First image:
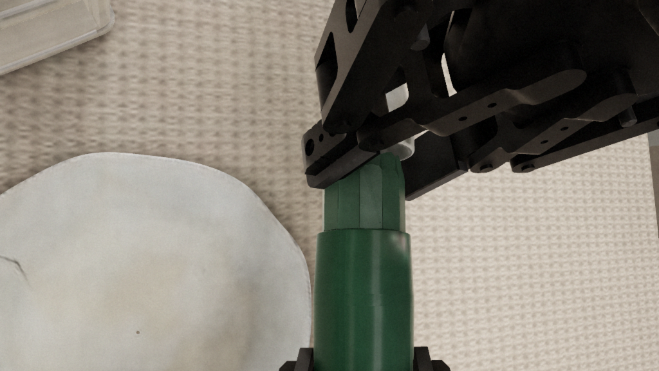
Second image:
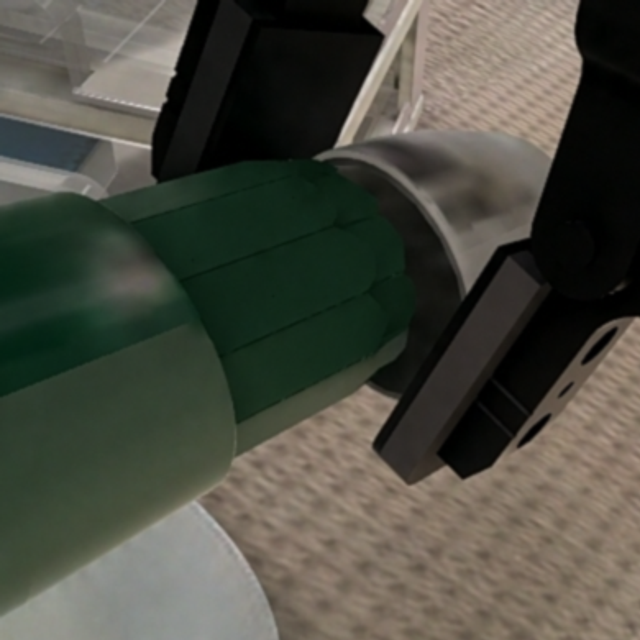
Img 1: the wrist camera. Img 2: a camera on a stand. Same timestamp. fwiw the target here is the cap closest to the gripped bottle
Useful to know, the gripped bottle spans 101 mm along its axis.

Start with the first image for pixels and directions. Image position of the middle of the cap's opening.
(367, 153)

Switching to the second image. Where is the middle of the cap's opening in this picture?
(373, 285)

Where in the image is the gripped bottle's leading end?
(339, 265)

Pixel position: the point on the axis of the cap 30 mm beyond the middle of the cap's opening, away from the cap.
(187, 367)

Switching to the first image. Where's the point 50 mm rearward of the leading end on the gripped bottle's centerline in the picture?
(363, 282)

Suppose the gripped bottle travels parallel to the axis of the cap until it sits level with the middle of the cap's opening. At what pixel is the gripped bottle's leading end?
(363, 150)

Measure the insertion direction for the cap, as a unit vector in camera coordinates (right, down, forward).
[0.01, -0.98, 0.22]

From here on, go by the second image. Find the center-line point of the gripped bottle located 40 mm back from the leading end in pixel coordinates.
(53, 380)

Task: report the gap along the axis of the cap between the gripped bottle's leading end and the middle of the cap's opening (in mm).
3.5 mm

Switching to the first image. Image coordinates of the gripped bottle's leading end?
(363, 158)

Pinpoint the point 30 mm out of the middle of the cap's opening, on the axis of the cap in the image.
(368, 224)

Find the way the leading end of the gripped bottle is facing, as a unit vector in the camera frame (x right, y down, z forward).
[0.01, -0.98, 0.22]

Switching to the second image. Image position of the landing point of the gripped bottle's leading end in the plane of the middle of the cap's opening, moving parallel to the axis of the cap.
(358, 257)

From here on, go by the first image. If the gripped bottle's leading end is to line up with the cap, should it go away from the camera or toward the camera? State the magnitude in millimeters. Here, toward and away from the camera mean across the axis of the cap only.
away, 4.0 mm

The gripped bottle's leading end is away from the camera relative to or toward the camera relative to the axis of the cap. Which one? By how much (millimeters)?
toward, 4.0 mm

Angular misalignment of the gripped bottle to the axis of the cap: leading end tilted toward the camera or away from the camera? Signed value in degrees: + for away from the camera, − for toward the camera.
0

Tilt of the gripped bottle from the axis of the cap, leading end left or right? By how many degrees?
0°

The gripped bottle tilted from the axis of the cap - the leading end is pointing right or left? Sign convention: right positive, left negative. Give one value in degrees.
0

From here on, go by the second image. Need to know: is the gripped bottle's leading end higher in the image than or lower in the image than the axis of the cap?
higher

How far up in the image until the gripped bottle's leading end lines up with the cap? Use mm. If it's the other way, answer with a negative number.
-4.4
